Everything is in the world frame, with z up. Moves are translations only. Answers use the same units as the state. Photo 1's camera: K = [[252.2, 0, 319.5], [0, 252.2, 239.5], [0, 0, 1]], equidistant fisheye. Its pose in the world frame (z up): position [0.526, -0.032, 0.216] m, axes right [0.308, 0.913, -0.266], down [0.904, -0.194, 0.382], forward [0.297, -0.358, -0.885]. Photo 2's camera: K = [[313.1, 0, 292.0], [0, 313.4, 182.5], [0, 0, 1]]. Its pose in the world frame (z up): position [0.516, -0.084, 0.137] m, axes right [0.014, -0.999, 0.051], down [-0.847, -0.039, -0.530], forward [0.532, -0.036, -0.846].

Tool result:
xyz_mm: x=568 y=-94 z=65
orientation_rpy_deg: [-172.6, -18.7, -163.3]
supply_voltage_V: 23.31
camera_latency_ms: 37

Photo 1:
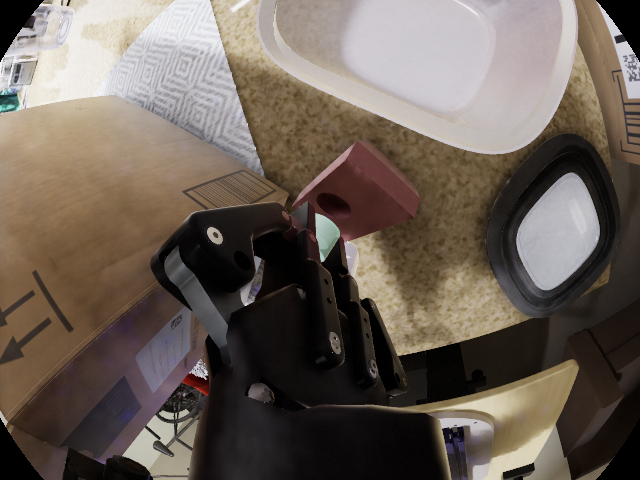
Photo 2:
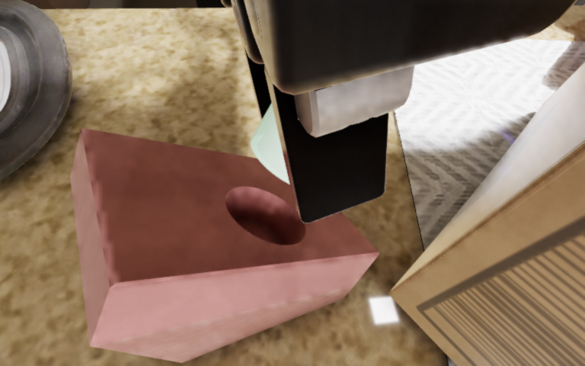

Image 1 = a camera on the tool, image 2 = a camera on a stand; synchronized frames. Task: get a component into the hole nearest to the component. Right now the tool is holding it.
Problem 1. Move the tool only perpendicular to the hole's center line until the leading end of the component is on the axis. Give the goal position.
x=568 y=-96 z=64
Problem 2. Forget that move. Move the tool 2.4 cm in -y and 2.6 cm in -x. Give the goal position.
x=542 y=-118 z=65
